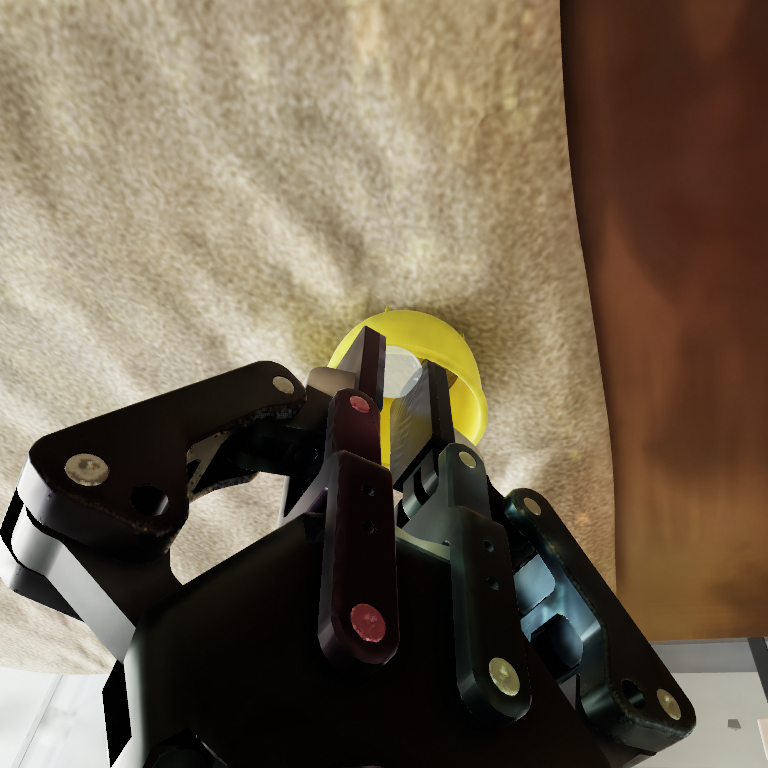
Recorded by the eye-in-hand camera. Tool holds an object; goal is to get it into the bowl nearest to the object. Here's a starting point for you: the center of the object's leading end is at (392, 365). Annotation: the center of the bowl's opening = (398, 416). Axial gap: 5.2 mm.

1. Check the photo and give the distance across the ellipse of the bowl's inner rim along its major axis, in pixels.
161 px

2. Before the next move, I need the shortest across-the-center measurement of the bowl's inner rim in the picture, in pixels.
111 px

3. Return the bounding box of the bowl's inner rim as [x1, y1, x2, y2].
[320, 354, 479, 467]

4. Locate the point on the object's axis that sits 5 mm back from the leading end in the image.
(390, 376)

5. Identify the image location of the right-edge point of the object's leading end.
(422, 370)

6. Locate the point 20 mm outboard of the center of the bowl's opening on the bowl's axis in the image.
(392, 461)

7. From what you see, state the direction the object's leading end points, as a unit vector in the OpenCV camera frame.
[0.12, -0.67, 0.73]

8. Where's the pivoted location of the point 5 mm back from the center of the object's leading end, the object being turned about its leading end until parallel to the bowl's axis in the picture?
(390, 376)

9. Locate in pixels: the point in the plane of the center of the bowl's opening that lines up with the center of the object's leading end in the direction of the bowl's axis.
(393, 354)

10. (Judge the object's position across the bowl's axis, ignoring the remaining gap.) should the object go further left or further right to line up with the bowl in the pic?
further right

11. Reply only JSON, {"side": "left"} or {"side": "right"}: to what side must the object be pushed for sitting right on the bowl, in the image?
{"side": "right"}

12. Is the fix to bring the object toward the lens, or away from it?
Away from the lens, 27 mm.

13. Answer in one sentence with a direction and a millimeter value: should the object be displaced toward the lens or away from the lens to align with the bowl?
It should be displaced 27 mm away from the lens.
